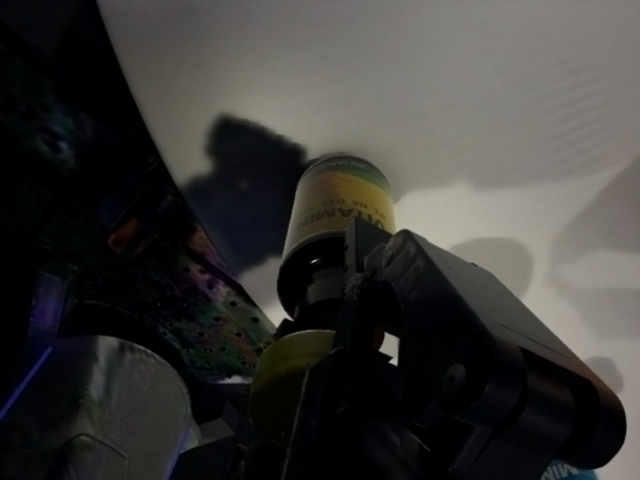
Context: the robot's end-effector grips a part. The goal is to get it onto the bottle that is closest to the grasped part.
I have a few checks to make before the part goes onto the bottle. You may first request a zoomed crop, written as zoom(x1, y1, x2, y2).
zoom(170, 220, 430, 480)
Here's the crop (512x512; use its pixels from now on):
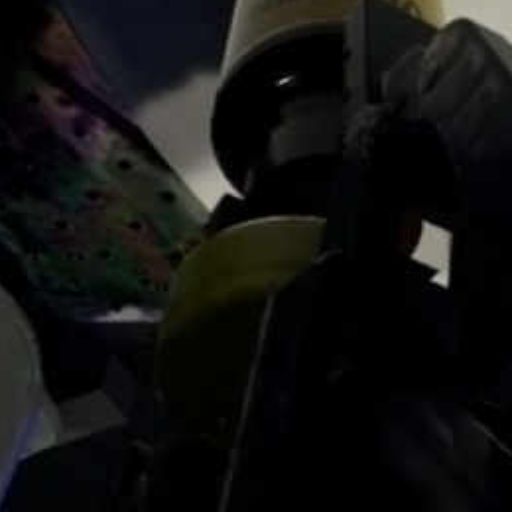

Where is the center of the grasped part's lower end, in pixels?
x=297, y=311

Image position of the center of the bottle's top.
x=331, y=224

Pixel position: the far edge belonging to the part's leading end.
x=293, y=393

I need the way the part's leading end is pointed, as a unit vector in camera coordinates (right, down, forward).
[0.04, -0.54, 0.84]

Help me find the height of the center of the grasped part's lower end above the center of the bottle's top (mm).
24.8 mm

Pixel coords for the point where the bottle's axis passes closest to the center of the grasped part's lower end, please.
x=326, y=335

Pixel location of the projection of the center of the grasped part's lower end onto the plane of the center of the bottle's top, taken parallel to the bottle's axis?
x=305, y=201

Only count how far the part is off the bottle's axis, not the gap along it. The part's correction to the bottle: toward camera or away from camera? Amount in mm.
Away from camera, 4.9 mm.

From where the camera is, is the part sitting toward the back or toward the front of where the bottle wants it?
front
